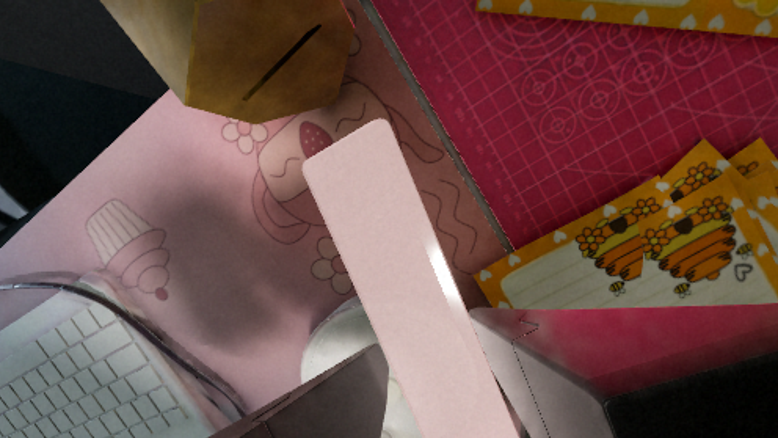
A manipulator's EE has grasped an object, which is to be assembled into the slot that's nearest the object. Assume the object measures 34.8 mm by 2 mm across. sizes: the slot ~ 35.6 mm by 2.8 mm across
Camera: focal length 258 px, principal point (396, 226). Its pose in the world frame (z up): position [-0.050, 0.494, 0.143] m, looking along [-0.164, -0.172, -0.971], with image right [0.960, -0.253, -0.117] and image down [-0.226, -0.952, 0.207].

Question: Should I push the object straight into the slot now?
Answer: Not yet. Swing the object's back end 14° right, pivoting on its leading end. Twist it 12° clockwise, as seen from its back end. Shift the object 6 mm farther from the camera. Then push it straight in.

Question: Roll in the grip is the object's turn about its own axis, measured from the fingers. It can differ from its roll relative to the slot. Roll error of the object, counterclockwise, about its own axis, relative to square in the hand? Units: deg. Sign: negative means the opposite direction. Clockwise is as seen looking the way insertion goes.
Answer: 16

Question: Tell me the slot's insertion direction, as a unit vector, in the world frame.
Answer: [-0.37, 0.93, 0.00]

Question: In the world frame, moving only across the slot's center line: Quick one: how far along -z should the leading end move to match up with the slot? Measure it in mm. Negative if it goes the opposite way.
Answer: 5

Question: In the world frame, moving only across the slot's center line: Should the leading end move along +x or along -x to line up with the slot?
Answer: -x

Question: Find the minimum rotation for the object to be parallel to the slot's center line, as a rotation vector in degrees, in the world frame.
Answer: [3, 1, 13]

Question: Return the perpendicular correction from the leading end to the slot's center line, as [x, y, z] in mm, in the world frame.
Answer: [-1.3, -0.5, -5.4]

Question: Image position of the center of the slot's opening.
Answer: (280, 63)

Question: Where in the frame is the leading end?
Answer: (339, 141)

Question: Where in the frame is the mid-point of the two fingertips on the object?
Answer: (431, 334)

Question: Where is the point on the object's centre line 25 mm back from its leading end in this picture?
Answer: (370, 214)

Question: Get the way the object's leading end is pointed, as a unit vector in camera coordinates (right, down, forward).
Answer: [-0.39, -0.92, -0.09]

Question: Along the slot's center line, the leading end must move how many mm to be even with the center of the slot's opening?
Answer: 32 mm

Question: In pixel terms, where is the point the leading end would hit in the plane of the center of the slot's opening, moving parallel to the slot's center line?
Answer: (273, 53)
